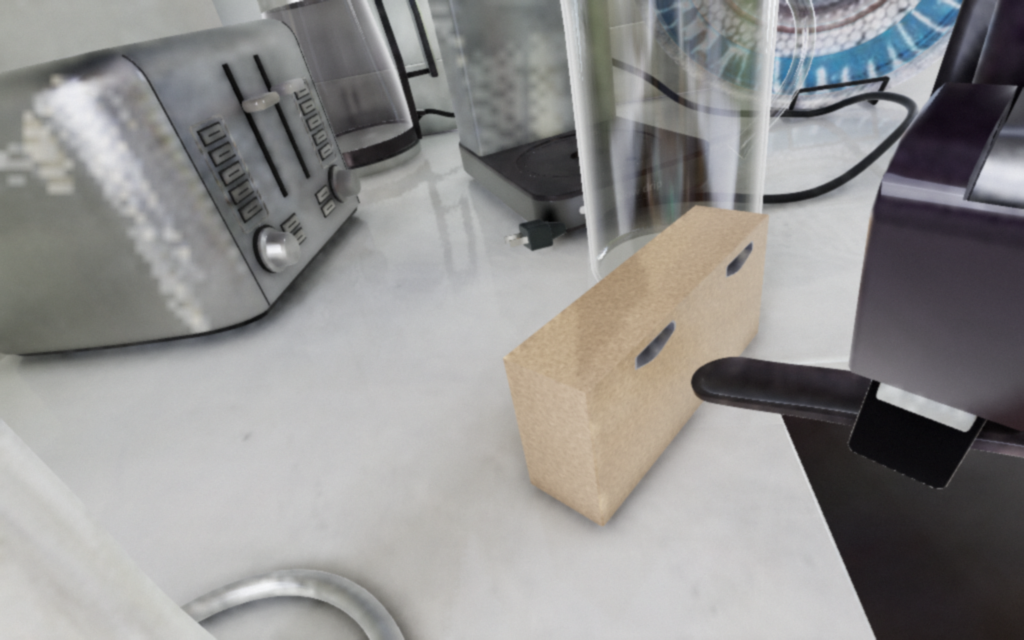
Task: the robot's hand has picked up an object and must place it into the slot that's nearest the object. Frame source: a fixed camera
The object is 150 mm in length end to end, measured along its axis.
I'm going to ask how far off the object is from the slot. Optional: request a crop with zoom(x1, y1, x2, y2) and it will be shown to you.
zoom(550, 180, 910, 540)
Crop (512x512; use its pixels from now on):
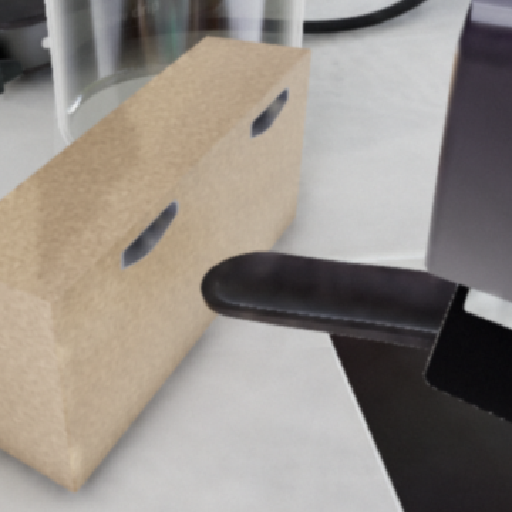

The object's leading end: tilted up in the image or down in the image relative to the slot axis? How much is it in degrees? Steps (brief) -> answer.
Leading end at (207, 276)
30 mm back along its center line: (334, 298)
If it were straight, that would be at (335, 319)
The difference has a component of 19.7 px up in the image
At about 4.52 px/mm, that's 19.7 / 4.52 = 4.4 mm
Its tail end leans asin(4.4 / 30) = 8° that way, so its leading end points down in the image
So: down, 8°

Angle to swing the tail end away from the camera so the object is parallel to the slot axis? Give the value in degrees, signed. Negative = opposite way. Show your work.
If it were straight, the object would be seen about 71° from end-on
It's seen about 62° from end-on
Its tail end leans 71 - 62 = 9° towards the camera, so its leading end points away from the camera
So: +9

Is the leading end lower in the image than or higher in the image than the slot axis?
lower

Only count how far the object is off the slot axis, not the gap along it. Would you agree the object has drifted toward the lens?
Yes

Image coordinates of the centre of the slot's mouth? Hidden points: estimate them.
(151, 237)

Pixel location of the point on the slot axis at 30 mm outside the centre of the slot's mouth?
(259, 272)

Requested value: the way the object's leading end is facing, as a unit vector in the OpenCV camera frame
[-0.66, -0.09, 0.74]

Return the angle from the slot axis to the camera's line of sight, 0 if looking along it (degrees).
66°

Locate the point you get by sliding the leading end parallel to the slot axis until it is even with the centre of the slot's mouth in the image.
(132, 250)

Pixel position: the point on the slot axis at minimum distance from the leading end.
(225, 261)
